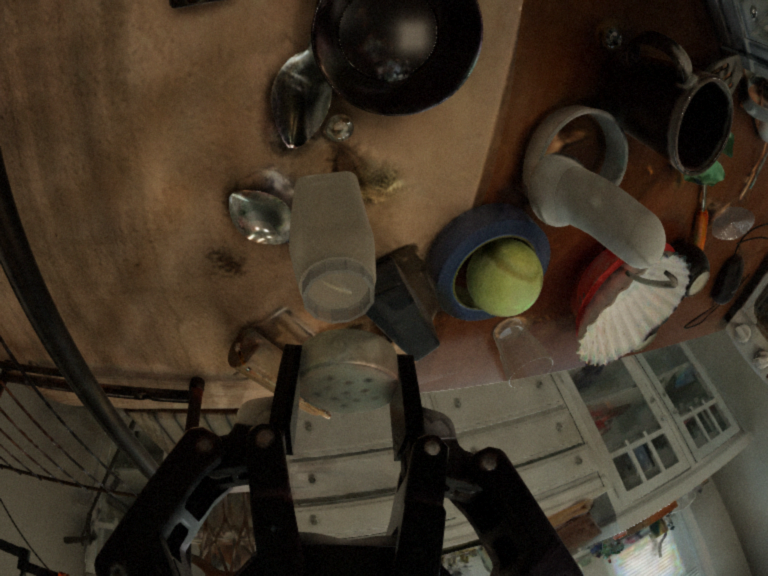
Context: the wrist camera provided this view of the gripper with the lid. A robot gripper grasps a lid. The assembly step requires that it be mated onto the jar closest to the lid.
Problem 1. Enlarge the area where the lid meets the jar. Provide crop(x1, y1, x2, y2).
crop(260, 240, 460, 440)
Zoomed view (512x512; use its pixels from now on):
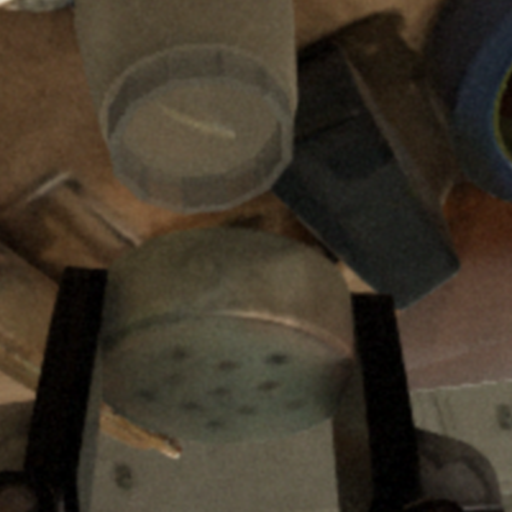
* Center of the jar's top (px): [202, 150]
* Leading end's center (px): [223, 303]
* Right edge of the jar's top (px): [295, 138]
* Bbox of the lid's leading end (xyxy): [96, 222, 351, 370]
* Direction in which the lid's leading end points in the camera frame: [-0.05, -0.68, 0.73]
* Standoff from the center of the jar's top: 36.5 mm
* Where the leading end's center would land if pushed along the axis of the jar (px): [202, 149]
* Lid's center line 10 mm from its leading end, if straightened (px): [231, 354]
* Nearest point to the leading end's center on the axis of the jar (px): [222, 304]
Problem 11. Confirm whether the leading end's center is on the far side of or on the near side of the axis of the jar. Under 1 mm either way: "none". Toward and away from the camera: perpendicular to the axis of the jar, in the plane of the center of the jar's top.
none
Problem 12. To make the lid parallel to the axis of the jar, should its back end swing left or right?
Right
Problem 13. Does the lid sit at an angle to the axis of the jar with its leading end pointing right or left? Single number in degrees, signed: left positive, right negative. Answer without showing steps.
-7
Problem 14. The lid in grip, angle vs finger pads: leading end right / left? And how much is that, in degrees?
1 deg left
